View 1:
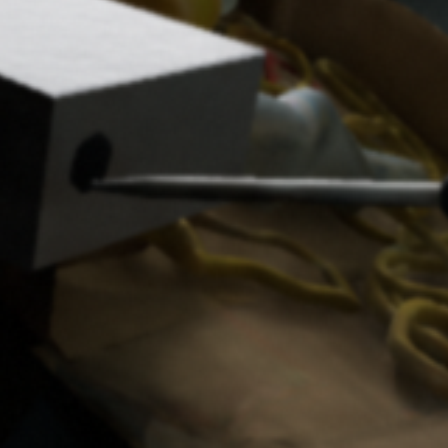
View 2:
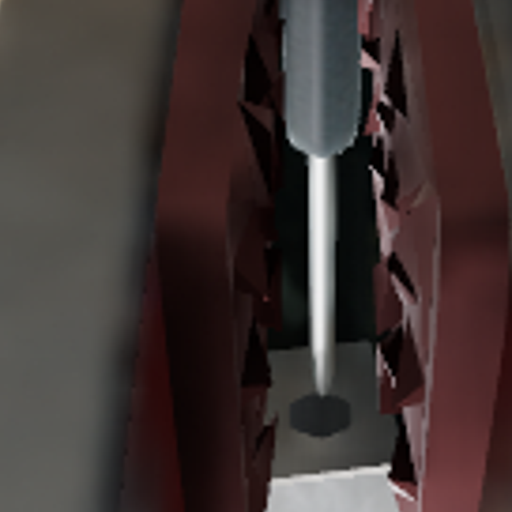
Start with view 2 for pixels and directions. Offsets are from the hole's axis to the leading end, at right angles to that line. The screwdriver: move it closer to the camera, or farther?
Closer
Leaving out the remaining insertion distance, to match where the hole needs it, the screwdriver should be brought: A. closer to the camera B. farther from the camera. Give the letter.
A
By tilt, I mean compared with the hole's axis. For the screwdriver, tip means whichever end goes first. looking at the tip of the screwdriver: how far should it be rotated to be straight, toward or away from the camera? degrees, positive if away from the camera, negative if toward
-18°
